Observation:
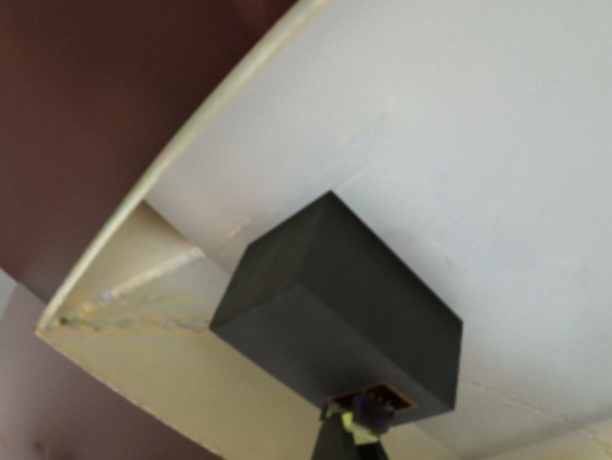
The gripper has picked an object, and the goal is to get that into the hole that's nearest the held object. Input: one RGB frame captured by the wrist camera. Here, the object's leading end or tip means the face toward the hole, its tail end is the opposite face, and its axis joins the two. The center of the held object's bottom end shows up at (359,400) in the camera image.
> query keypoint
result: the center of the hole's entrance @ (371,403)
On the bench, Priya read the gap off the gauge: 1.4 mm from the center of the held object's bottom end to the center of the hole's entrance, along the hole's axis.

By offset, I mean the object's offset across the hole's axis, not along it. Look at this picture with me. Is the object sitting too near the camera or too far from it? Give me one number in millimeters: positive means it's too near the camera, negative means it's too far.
+2 mm

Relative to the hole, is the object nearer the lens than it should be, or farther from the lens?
Nearer

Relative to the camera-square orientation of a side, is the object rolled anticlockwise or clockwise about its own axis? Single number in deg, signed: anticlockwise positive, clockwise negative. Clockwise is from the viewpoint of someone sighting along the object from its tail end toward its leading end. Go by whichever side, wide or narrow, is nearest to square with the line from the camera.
-34

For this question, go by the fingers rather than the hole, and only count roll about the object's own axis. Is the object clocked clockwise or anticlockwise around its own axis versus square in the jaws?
anticlockwise

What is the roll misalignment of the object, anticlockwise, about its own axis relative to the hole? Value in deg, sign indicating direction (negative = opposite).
8

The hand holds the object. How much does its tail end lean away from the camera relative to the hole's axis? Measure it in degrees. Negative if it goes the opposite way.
8

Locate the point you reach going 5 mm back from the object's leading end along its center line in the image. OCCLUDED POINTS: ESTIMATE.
(355,419)

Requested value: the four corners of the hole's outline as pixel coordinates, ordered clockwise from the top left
(331,399), (383,383), (412,406), (361,420)

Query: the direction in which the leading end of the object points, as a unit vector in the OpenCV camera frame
[0.21, -0.74, 0.64]

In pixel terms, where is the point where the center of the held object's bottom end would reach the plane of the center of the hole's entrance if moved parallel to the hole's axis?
(360,396)
